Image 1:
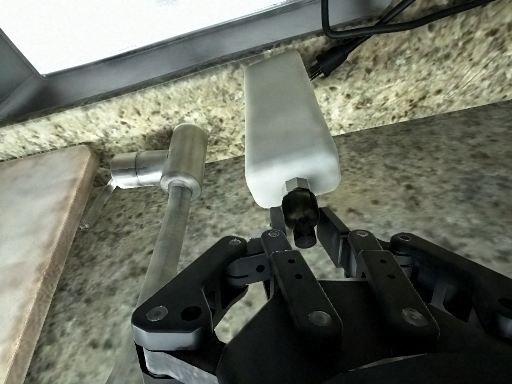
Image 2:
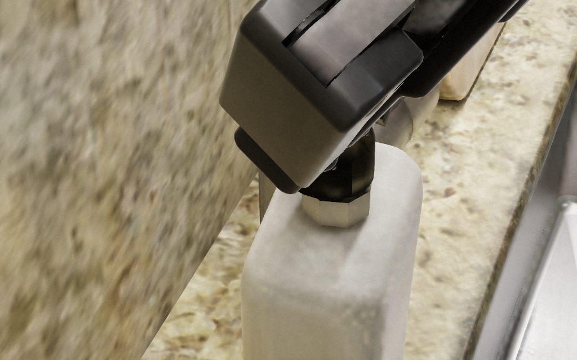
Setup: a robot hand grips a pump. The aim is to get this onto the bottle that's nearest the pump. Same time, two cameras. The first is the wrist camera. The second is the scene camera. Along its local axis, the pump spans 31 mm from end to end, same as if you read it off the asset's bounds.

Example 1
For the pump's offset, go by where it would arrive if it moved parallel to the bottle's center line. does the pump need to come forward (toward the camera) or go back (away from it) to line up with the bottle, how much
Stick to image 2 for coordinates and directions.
forward, 0.9 mm
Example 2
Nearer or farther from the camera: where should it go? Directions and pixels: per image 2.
nearer
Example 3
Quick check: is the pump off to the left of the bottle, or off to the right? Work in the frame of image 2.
It's off to the left.
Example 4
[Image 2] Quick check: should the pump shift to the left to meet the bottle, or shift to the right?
It should shift to the right.
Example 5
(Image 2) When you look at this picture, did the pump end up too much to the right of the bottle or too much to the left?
left
